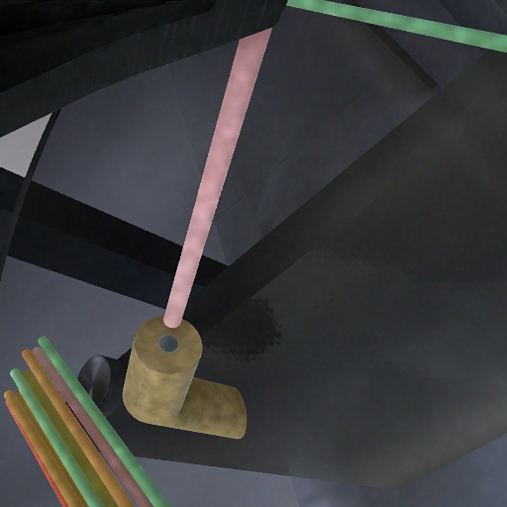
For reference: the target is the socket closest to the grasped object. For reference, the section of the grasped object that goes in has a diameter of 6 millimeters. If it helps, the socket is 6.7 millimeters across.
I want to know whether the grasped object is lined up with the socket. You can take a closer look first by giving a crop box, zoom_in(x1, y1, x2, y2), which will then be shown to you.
zoom_in(120, 280, 220, 380)
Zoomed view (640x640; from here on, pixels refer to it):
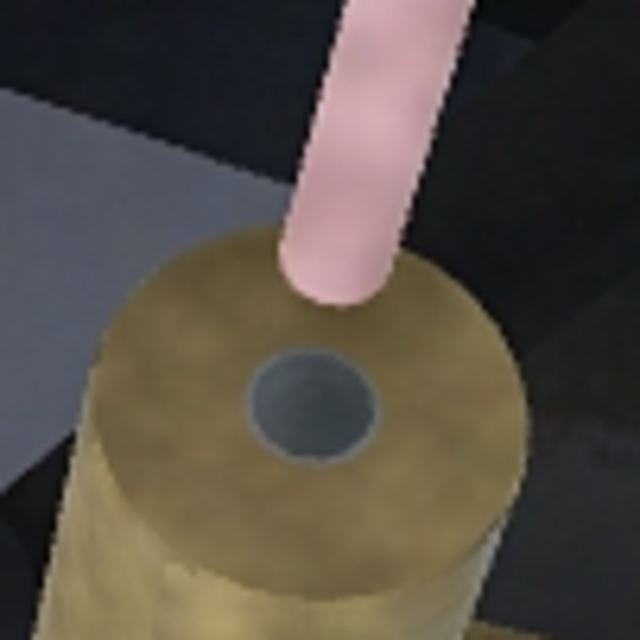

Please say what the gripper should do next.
Shift the grasped object 1 mm right and 3 mm toward the camera. Then push it straight in.
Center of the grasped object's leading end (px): [335, 258]
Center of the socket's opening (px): [312, 405]
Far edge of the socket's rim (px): [327, 355]
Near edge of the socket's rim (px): [297, 457]
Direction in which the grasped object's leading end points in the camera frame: [-0.25, 0.62, 0.75]
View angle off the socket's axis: 32°
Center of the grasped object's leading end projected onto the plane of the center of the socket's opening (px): [305, 362]
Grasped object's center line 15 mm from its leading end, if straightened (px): [381, 96]
